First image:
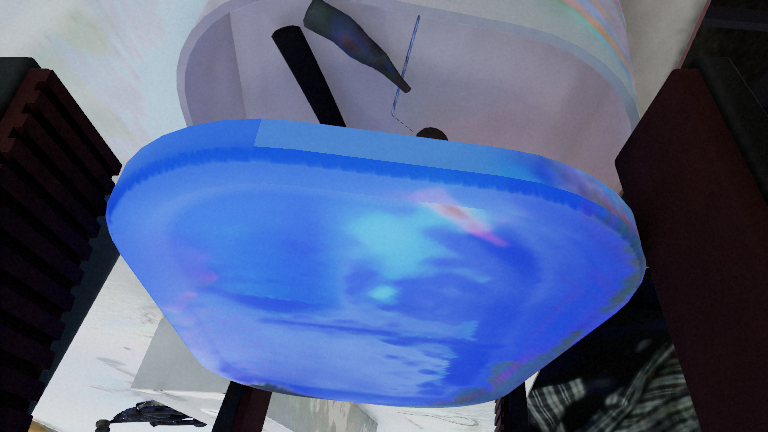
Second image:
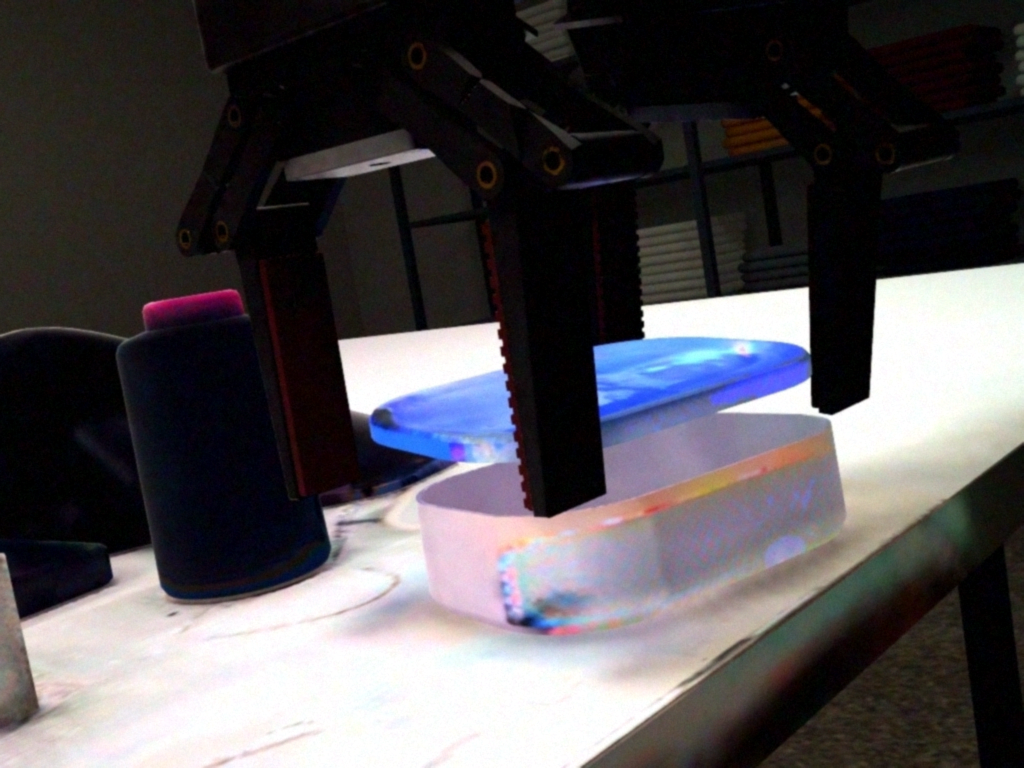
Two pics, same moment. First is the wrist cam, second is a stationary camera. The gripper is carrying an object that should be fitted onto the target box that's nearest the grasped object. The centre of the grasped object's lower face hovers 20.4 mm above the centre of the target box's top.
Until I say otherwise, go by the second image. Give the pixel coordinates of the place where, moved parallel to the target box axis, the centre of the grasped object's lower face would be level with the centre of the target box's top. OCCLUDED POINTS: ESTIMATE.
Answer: (604, 463)
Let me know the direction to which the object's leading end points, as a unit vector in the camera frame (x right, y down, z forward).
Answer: [0.13, 0.97, 0.19]
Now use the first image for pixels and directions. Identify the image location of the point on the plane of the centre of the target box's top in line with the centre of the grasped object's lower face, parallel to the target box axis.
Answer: (378, 247)
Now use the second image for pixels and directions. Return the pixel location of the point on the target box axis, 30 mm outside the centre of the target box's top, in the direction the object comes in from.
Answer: (611, 364)
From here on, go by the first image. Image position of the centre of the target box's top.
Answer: (383, 232)
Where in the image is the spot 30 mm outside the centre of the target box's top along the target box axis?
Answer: (362, 341)
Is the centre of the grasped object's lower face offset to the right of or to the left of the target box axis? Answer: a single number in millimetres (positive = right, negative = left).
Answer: -1
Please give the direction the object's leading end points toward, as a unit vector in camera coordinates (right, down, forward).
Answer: [0.08, -0.83, 0.55]
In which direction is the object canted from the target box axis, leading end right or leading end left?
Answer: Left
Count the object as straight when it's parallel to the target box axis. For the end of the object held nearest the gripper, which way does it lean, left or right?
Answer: right
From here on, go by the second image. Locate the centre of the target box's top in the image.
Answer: (625, 456)
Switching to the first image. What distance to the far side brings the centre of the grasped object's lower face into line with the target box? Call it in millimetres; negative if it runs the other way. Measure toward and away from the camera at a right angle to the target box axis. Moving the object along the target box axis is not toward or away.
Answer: -8
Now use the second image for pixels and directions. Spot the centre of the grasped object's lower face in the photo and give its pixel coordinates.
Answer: (594, 399)
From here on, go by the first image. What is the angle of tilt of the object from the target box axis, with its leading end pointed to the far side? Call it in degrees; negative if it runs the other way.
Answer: -1
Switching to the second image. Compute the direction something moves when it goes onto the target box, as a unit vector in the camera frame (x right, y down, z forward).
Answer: [0.16, 0.98, 0.11]
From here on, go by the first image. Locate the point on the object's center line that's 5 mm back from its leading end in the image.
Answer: (363, 335)
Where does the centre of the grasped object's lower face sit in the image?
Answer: (365, 316)
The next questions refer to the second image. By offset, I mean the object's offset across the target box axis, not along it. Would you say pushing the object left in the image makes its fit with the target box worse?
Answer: Yes
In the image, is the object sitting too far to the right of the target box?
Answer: No
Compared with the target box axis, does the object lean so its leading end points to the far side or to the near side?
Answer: Far side
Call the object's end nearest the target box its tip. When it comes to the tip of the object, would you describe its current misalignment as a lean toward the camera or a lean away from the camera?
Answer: Away
